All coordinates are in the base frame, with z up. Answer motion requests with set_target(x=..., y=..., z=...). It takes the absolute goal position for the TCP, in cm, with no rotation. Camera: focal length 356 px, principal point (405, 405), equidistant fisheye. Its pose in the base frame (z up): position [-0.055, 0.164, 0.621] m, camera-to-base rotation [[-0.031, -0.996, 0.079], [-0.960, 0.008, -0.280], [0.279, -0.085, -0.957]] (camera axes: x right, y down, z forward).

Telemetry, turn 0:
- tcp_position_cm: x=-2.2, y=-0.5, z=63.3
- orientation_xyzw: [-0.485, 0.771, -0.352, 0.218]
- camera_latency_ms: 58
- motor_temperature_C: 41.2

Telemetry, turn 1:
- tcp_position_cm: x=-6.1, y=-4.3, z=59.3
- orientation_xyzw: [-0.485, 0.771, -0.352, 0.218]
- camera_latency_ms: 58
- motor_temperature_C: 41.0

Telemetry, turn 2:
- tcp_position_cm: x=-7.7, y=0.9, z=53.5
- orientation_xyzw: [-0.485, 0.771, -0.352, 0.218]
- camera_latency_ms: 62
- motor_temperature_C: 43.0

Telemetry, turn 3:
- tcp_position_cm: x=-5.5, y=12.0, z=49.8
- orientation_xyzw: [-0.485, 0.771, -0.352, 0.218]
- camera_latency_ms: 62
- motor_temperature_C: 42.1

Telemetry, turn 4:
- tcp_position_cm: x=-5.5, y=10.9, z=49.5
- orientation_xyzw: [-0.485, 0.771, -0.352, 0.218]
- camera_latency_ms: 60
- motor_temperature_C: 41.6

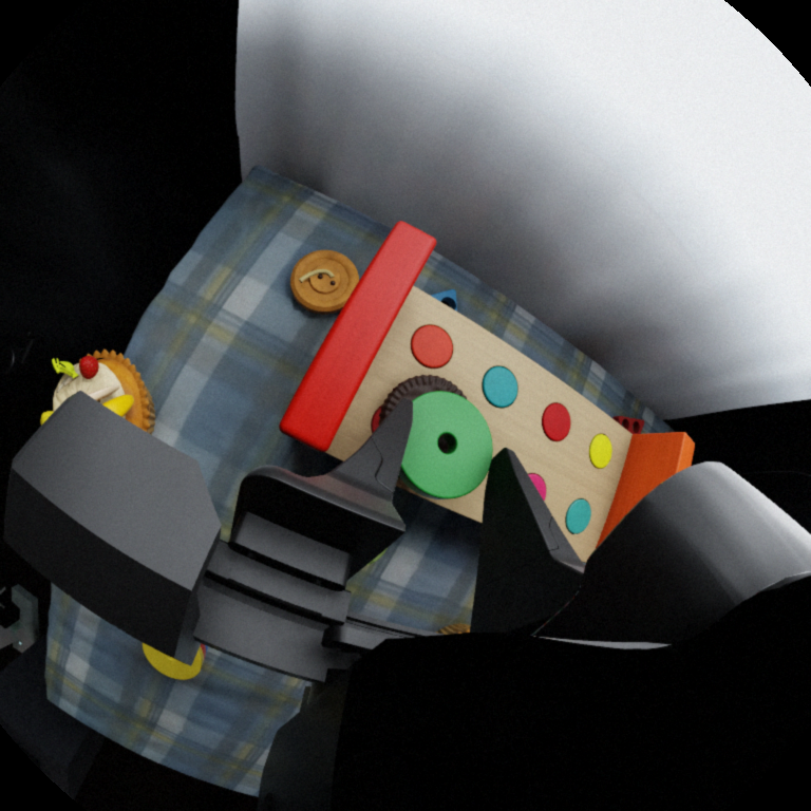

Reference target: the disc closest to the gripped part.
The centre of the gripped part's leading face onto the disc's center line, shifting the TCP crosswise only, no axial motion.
set_target(x=-4.5, y=10.6, z=49.5)
